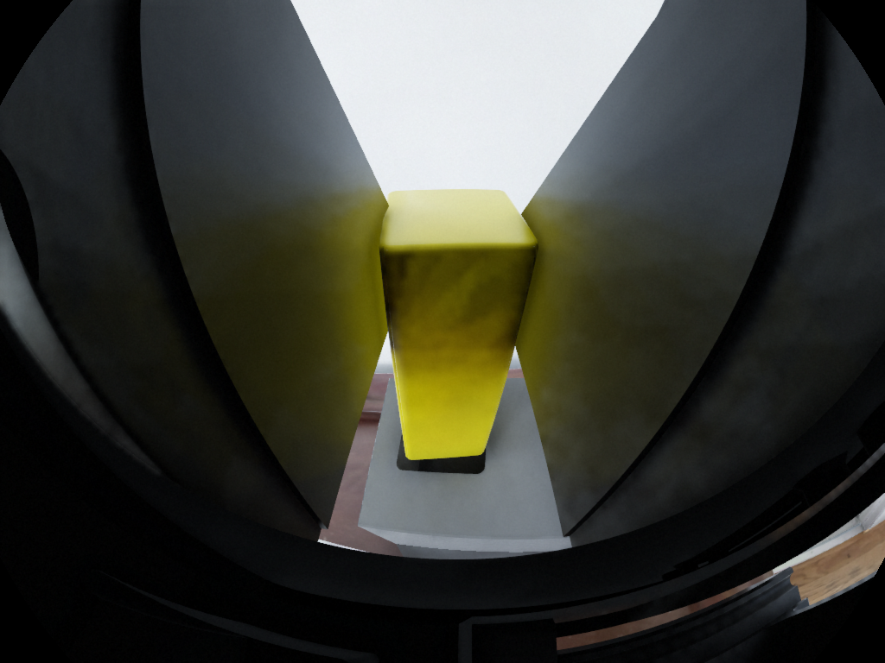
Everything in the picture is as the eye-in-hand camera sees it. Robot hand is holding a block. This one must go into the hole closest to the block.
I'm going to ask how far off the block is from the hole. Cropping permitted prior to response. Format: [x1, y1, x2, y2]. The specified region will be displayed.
[180, 120, 620, 560]
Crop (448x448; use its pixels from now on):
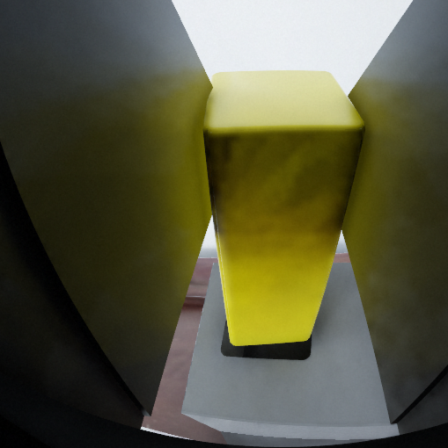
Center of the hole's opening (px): (268, 317)
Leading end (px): (267, 310)
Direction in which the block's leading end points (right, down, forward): [-0.03, 0.71, 0.70]
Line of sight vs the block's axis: 30 degrees
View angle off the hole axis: 27 degrees
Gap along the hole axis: 5.8 mm
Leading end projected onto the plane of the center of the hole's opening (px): (269, 316)
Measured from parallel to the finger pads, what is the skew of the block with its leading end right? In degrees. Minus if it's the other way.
0
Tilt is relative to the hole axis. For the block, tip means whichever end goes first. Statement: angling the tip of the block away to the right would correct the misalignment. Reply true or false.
true
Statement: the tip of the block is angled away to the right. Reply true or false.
false
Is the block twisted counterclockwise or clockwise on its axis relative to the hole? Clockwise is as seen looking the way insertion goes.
Counterclockwise
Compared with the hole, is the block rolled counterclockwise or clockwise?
Counterclockwise
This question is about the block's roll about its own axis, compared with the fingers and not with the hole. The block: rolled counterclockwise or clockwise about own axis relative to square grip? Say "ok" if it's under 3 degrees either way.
Counterclockwise
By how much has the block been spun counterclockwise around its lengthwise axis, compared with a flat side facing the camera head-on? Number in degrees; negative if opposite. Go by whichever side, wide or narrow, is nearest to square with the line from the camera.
8
